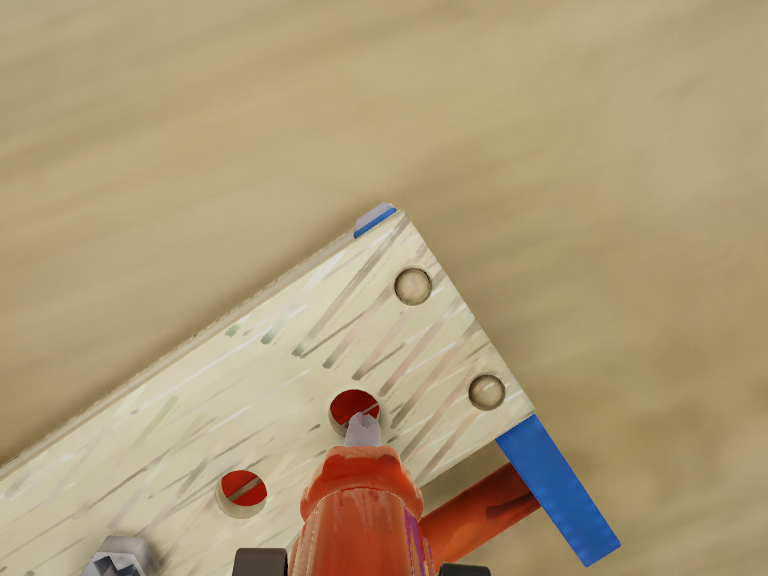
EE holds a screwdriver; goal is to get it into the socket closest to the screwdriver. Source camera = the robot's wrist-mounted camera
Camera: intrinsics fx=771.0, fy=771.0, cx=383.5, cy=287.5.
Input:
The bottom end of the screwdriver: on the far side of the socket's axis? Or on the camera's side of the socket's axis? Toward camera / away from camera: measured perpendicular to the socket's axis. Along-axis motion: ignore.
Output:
Far side
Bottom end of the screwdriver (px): [362, 419]
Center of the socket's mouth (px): [354, 414]
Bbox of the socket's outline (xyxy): [328, 389, 380, 439]
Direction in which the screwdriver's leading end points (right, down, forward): [-0.03, -0.13, 0.99]
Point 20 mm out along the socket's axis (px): [353, 436]
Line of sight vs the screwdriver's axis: 17°
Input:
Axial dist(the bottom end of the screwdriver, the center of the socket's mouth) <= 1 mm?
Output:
Yes
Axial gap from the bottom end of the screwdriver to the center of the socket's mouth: 0 mm
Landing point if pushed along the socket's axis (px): [362, 419]
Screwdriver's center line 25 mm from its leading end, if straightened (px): [362, 448]
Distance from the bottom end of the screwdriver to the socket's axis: 3 mm
